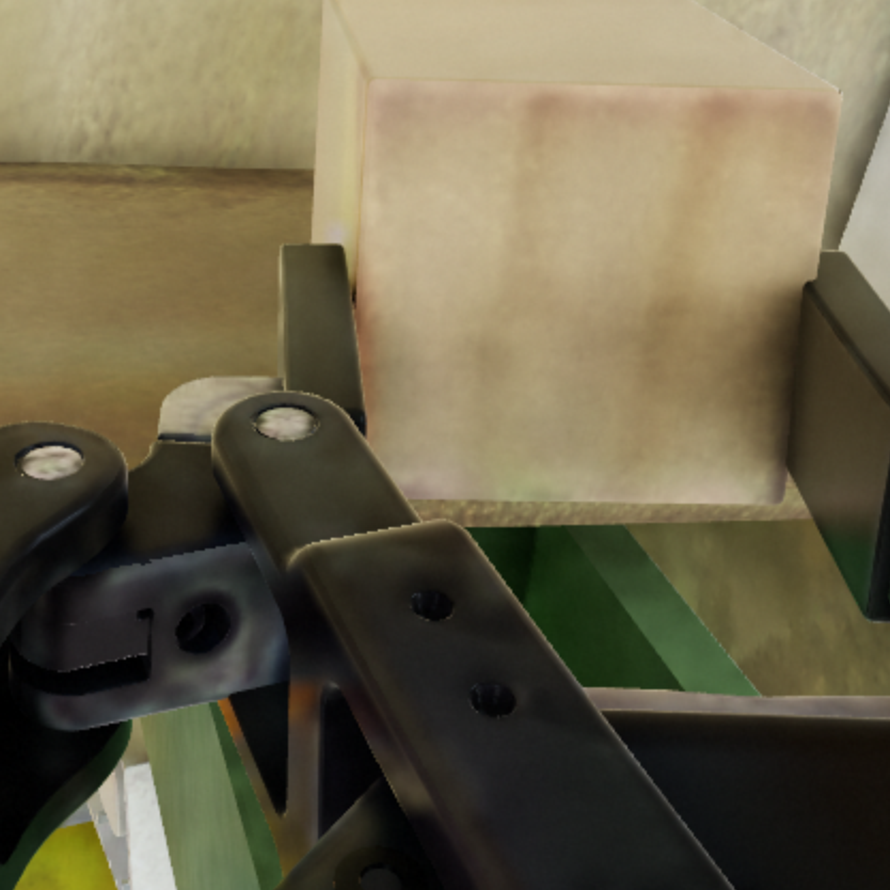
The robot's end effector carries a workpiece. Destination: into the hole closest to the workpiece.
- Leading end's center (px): [515, 397]
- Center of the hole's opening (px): [446, 605]
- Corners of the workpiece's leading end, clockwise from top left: [307, 311], [647, 319], [785, 508], [341, 501]
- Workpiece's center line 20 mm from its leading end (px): [529, 244]
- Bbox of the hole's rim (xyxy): [227, 495, 712, 754]
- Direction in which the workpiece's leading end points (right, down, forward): [-0.03, 0.96, 0.27]
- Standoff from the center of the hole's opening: 33.5 mm
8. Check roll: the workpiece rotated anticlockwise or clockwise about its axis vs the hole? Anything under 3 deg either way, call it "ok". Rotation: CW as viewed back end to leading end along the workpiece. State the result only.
Clockwise
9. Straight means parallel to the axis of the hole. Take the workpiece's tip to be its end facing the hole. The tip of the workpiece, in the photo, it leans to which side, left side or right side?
right
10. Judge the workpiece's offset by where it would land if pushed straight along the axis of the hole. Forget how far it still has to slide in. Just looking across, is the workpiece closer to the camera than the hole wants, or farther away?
closer
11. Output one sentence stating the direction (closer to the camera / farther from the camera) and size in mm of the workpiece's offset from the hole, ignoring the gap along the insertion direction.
The workpiece is 4.4 mm closer to the camera.
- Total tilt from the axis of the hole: 3 deg
